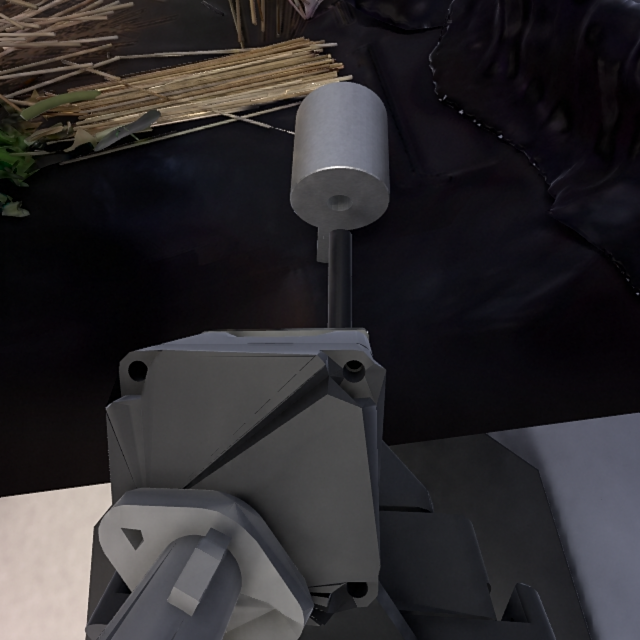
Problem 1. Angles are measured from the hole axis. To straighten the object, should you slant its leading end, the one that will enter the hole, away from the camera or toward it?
away

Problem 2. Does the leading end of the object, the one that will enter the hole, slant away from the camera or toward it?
toward

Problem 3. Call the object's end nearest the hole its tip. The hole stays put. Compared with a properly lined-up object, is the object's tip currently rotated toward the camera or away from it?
The tip is rotated 4.9° toward the camera.
